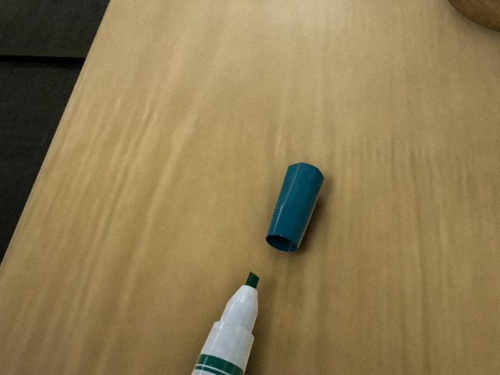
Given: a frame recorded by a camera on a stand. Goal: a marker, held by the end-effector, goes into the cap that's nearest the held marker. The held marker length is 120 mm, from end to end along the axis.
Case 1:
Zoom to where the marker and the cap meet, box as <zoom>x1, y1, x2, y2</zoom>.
<zoom>170, 210, 330, 370</zoom>
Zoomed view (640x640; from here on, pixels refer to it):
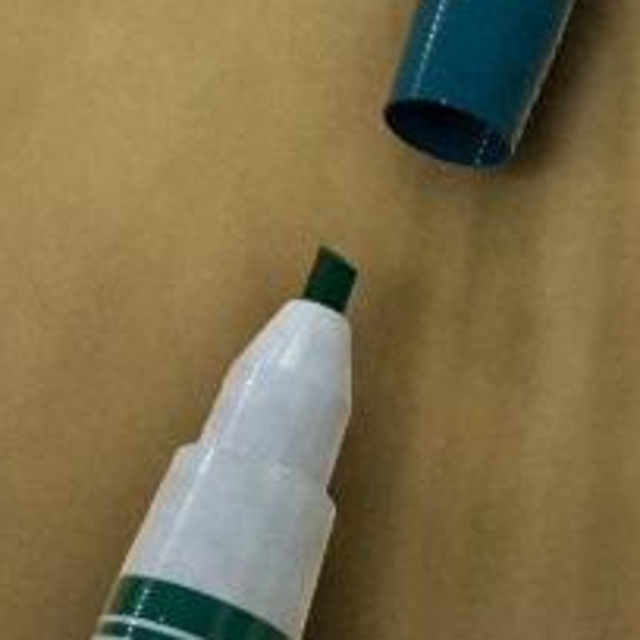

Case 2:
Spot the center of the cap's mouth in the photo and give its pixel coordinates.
[446, 133]

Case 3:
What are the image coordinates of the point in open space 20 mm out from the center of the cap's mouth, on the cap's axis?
[383, 310]

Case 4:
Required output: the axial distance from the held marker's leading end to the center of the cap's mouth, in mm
15.8 mm

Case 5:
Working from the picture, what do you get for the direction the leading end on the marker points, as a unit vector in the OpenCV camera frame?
[0.33, -0.80, 0.50]

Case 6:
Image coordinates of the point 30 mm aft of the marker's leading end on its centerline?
[230, 538]

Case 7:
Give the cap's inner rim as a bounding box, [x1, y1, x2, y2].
[386, 99, 507, 166]

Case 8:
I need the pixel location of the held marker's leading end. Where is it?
[339, 248]

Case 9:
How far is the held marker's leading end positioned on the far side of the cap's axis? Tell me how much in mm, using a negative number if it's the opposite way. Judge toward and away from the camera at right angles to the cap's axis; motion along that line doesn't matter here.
-0.6
